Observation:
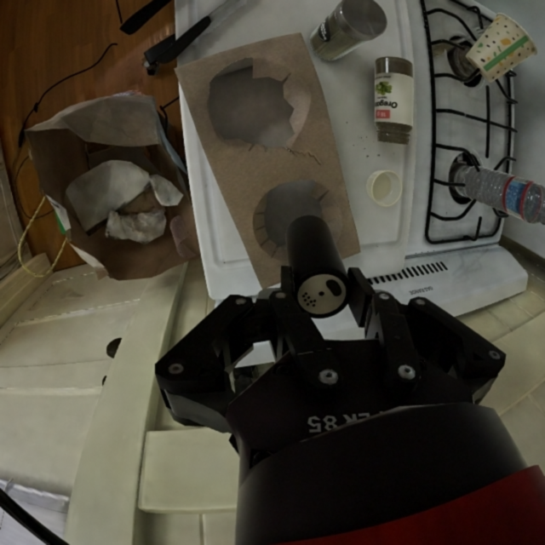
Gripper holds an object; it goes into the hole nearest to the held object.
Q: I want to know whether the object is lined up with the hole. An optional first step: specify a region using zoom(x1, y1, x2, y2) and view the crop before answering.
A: zoom(210, 150, 400, 340)
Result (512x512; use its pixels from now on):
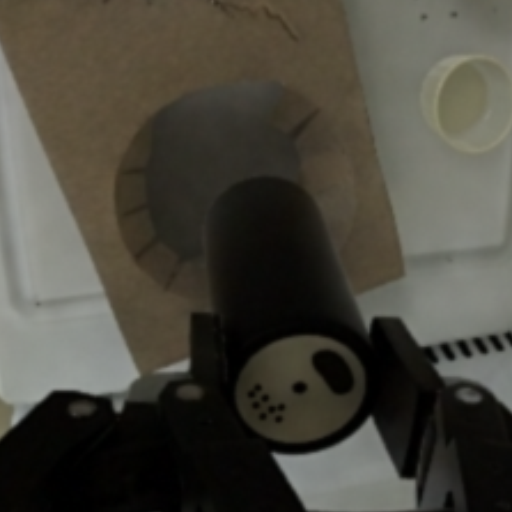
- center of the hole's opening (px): [240, 197]
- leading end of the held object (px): [263, 232]
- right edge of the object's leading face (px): [323, 234]
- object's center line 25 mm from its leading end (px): [271, 264]
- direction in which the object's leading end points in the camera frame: [0.02, -0.51, 0.86]
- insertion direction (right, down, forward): [-0.16, -0.46, 0.87]
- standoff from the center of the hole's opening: 5.9 mm
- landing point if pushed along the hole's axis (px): [258, 226]
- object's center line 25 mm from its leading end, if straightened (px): [286, 260]

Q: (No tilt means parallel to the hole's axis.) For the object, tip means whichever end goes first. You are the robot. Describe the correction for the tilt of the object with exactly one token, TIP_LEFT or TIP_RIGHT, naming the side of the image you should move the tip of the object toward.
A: TIP_LEFT

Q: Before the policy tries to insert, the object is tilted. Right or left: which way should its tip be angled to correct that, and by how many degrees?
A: Left, 10 degrees

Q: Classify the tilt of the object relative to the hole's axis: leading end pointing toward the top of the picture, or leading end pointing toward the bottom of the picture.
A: up

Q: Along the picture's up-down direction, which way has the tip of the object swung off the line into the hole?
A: Upward

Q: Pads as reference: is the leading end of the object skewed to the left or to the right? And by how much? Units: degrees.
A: 0°

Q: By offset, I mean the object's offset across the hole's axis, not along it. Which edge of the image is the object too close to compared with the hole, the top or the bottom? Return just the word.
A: bottom

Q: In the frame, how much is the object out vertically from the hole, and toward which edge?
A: 10.7 mm, toward the bottom edge
